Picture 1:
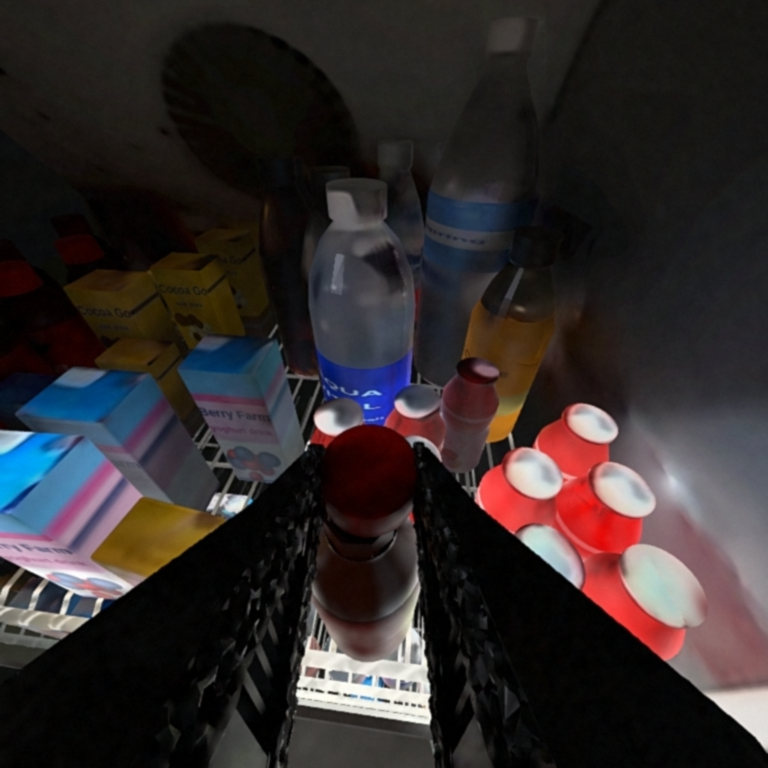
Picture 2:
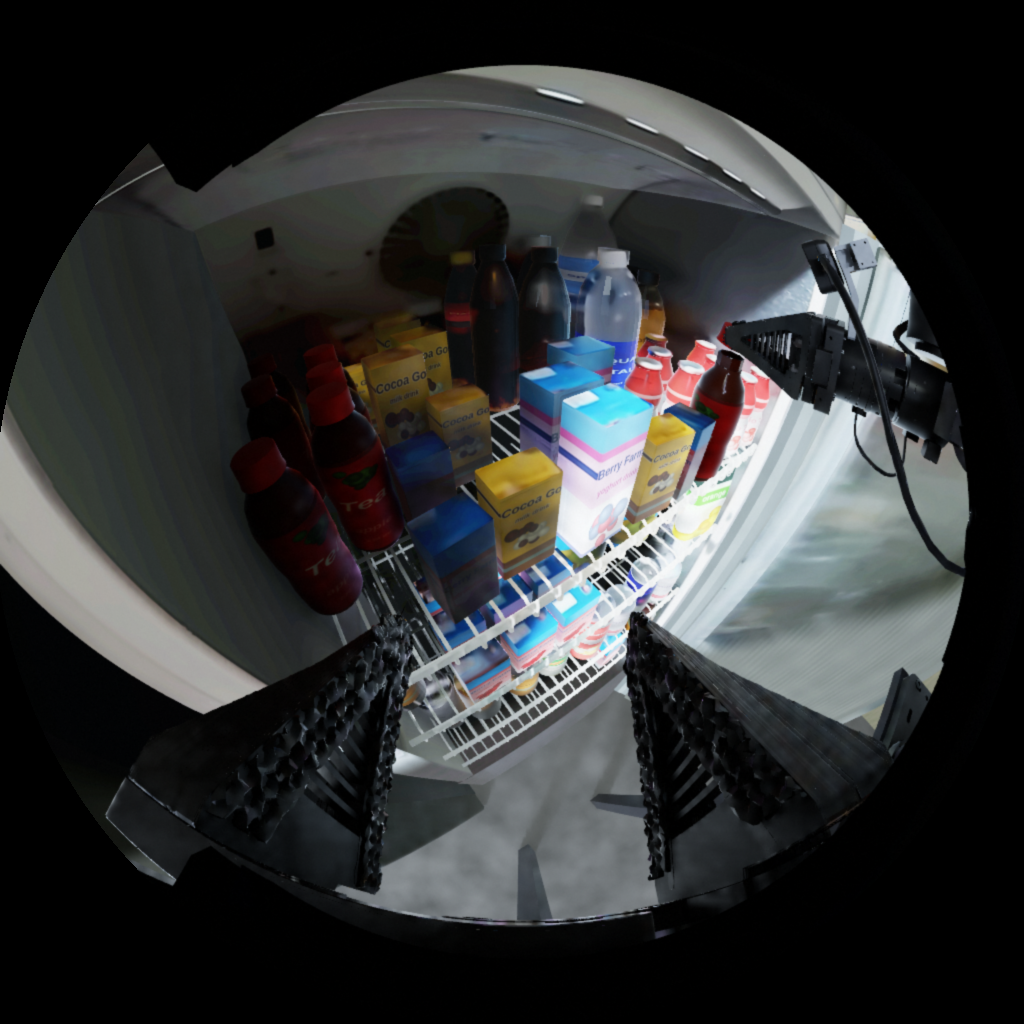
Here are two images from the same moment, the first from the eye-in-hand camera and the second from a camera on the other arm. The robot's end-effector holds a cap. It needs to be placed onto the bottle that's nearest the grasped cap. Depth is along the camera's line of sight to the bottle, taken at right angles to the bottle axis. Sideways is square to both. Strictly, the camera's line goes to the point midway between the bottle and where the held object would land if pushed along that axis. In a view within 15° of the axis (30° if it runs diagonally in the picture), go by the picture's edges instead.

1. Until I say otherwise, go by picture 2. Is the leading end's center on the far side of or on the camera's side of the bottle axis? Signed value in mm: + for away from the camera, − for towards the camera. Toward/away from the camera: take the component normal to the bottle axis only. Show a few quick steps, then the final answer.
Picture 2: leading end at (731, 344), bottle at (731, 354)
Picture 1: leading end at (369, 485), bottle at (359, 507)
Let g be the gap along the axis, d the offset away from picture 2's camera, and s the offset to the right in picture 2
s ≈ -2.2 mm
In picture 2 it looks 9.0 mm out along the axis: 0.97 g + 0.26 d = 9.0
In picture 1 it looks 4.0 mm across the axis (right is positive): 0.99 d + 0.11 s = 4.0
Solving: g = 8.1 mm, d = 4.3 mm
Answer: +4.3
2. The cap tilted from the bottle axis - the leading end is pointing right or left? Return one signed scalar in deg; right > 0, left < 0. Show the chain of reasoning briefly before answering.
Leading end at (731, 344)
10 mm back along its center line: (735, 335)
If it were straight, that would be at (734, 334)
The difference has a component of 2.0 px right
At about 1.12 px/mm, that's 2.0 / 1.12 = 1.8 mm
Its upper end leans asin(1.8 / 10) = 10° that way, so its leading end points left
Answer: -10
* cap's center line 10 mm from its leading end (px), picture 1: (369, 474)
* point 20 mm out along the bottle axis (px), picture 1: (356, 474)
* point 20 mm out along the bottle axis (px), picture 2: (736, 334)
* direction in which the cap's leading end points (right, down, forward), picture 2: [-0.11, 0.59, 0.80]
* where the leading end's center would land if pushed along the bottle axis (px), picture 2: (729, 352)
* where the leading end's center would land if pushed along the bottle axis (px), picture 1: (370, 498)
